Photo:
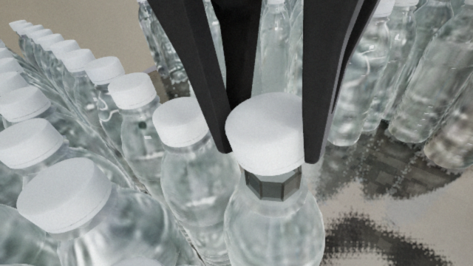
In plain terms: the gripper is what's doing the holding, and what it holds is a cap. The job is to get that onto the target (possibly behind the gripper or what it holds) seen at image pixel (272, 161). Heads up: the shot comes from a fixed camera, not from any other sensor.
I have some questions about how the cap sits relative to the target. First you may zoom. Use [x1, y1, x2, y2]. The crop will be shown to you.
[210, 70, 340, 200]
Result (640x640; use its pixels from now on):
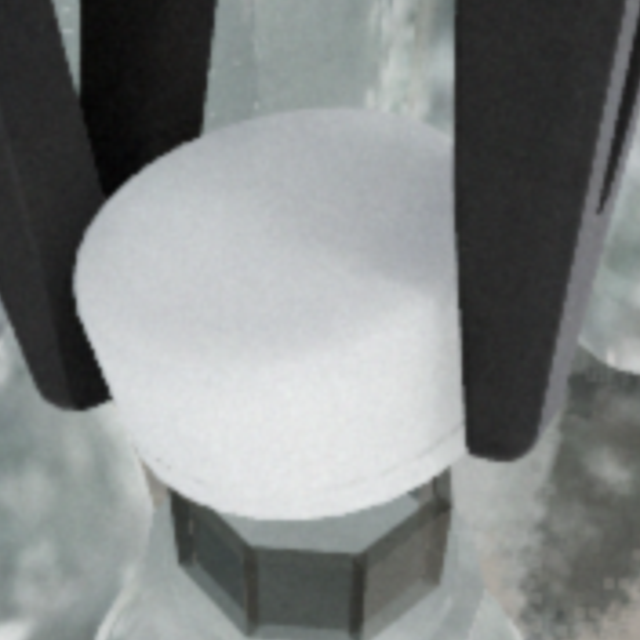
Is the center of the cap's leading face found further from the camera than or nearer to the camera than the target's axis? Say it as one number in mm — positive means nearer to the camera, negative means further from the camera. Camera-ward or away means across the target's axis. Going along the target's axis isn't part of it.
-0.6
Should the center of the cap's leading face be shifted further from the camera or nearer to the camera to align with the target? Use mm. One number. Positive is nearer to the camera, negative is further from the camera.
0.6
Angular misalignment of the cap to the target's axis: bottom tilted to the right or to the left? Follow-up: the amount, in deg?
Right, 11°
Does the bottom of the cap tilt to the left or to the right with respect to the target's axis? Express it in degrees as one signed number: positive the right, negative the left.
11
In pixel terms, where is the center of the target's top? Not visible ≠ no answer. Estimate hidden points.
[308, 451]
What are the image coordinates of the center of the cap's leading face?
[308, 367]
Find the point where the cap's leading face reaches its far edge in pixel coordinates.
[309, 248]
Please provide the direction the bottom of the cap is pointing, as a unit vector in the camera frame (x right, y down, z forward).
[0.29, 0.73, 0.62]
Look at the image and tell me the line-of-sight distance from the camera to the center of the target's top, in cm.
8.4 cm
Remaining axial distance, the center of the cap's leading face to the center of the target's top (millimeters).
8.8 mm
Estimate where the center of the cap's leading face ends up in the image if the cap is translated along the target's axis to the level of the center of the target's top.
[308, 445]
